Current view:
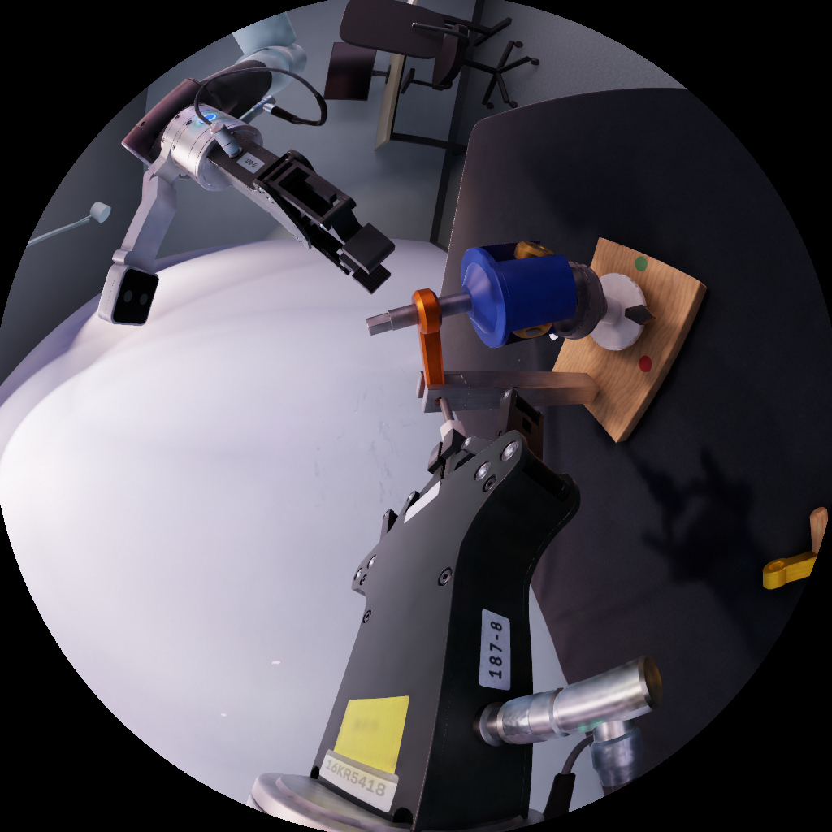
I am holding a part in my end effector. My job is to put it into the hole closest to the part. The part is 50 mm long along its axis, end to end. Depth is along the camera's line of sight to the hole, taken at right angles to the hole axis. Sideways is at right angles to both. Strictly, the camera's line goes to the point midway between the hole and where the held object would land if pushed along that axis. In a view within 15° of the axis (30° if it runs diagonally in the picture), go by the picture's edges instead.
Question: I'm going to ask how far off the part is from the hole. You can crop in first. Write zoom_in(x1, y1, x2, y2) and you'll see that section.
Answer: zoom_in(400, 360, 500, 460)
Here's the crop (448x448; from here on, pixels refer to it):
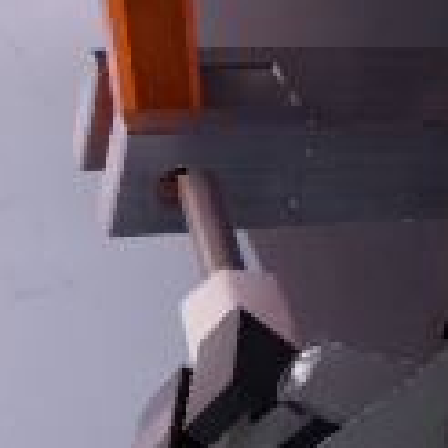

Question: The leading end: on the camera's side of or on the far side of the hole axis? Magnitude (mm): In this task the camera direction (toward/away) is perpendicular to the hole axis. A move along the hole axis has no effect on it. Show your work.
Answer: Leading end at [197, 182], hole at [179, 184]
Gap along the axis ≈ 4.2 mm
Pushed straight in, it lands at [188, 164]
Its miss has a component of 14.4 px towards the camera
Scale that way ≈ 4.98 px/mm
Offset = 14.4 / 4.98 = 2.9 mm
=> 2.9 mm to the camera's side

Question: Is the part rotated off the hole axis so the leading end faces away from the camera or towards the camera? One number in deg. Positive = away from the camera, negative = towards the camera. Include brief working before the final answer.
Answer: Leading end at [197, 182]
20 mm back along its center line: [222, 267]
If it were straight, that would be at [242, 275]
The difference has a component of 14.3 px towards the camera
At about 5.07 px/mm, that's 14.3 / 5.07 = 2.8 mm
Its rear end leans asin(2.8 / 20) = 8° that way, so its leading end points away from the camera
=> 8

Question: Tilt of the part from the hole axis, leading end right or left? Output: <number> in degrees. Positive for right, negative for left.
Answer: 6

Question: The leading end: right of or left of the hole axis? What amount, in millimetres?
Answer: 2.5 mm right

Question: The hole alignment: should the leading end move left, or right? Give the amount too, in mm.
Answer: 2.5 mm left

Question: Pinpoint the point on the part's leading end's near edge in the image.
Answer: [190, 166]

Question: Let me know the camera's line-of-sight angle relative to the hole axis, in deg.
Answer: 43

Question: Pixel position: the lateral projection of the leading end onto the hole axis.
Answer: [188, 202]
